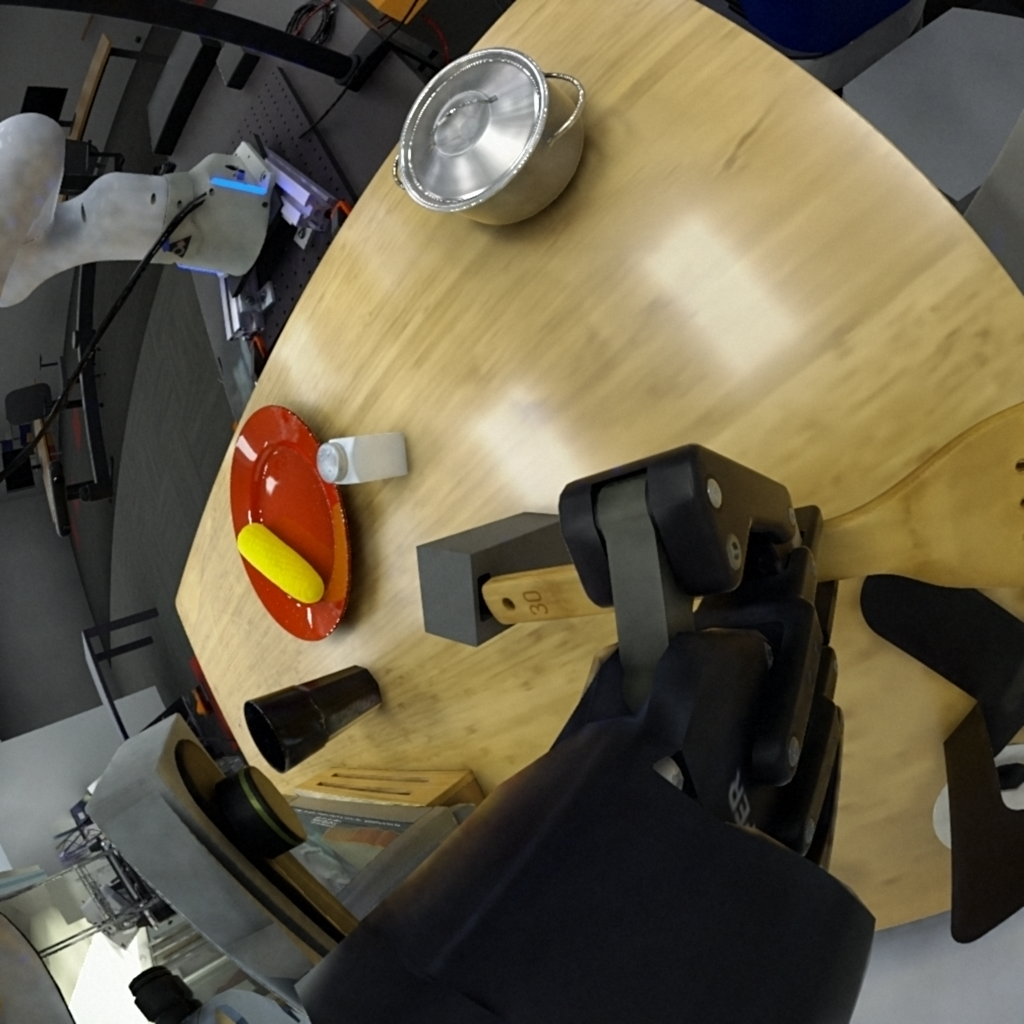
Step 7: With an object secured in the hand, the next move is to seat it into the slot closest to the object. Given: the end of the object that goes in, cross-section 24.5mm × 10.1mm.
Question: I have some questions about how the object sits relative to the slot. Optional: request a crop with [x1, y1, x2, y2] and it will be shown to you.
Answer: [460, 550, 600, 690]
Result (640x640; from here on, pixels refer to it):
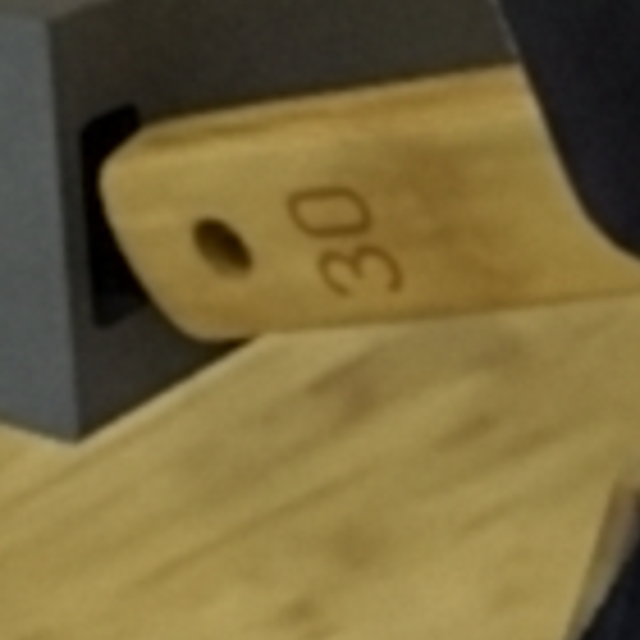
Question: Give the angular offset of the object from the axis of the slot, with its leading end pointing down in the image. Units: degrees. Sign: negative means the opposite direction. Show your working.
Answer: Leading end at (144, 237)
50 mm back along its center line: (480, 190)
If it were straight, that would be at (533, 317)
The difference has a component of 112.7 px up in the image
At about 10.0 px/mm, that's 112.7 / 10.0 = 11.3 mm
Its tail end leans asin(11.3 / 50) = 13° that way, so its leading end points down in the image
Answer: 13
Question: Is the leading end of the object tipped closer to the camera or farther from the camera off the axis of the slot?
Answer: farther
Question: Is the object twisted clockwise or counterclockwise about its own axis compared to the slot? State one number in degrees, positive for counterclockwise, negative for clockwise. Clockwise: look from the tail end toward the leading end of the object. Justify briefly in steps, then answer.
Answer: Across its leading end, its midline runs from (112, 178) to (175, 295)
Matched to the slot, that would run from (124, 171) to (164, 302)
So it's rolled about 15° counterclockwise
Answer: 15
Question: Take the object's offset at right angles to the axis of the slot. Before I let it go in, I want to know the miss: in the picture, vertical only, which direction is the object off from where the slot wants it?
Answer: Down
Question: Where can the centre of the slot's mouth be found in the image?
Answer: (116, 217)
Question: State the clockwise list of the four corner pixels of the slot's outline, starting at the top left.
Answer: (78, 124), (138, 98), (152, 304), (93, 335)
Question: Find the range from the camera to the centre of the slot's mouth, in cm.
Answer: 27.2 cm
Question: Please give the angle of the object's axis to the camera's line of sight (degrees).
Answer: 42 deg
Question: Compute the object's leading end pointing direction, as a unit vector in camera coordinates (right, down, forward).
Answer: [-0.69, 0.21, 0.69]
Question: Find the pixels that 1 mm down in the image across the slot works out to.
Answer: 8.8
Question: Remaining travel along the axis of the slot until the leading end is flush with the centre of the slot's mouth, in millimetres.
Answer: 3.8 mm
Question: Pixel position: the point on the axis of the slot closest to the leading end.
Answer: (142, 222)
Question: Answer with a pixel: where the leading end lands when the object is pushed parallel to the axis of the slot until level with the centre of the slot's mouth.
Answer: (117, 231)
